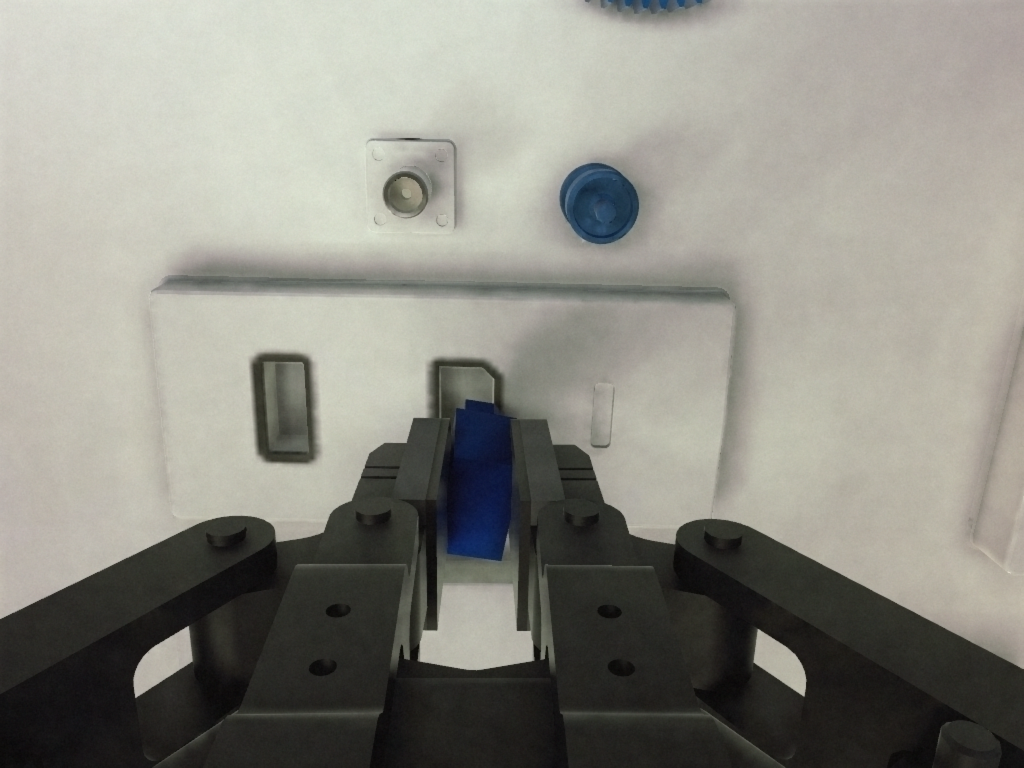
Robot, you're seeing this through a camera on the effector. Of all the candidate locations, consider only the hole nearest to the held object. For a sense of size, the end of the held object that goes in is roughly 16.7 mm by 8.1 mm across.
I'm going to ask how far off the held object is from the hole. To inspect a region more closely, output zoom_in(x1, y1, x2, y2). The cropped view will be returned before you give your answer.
zoom_in(370, 300, 640, 570)
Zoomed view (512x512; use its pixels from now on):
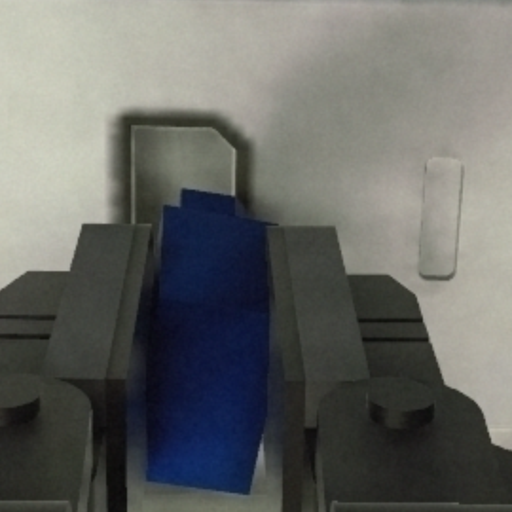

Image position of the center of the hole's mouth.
(183,214)

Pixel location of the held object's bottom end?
(204,259)

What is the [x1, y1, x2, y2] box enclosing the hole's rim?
[130, 126, 236, 298]

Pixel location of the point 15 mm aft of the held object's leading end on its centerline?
(204,336)

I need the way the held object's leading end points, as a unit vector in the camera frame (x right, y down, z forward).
[-0.04, -0.46, 0.89]

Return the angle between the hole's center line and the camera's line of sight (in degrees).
21

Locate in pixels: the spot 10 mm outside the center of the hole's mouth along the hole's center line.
(181,248)

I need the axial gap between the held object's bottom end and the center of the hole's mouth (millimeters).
3

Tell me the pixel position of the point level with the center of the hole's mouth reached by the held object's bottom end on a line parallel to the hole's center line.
(204,248)

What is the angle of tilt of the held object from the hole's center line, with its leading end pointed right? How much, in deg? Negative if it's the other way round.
-1

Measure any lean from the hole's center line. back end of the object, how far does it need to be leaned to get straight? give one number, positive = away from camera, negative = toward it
-9°

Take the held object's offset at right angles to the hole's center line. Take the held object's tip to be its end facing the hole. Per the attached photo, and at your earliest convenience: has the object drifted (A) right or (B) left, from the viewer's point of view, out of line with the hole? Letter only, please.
A

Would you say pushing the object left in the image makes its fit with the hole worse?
No

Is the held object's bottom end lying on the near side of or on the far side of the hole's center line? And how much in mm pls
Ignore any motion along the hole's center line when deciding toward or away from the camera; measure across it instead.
4 mm to the far side

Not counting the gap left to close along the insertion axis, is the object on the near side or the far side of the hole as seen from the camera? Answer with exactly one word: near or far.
far

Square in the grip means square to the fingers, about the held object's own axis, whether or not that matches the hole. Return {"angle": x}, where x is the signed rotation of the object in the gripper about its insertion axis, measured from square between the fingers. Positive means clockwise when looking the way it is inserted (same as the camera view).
{"angle": 9}

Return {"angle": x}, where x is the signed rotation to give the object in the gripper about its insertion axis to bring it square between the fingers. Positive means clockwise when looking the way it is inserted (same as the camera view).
{"angle": -9}

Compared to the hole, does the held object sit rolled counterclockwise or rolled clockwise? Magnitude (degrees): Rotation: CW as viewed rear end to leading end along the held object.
9 degrees clockwise

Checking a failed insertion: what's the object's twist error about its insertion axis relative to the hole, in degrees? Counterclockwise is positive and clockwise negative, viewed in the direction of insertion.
-9°

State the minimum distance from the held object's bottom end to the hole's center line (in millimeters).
5
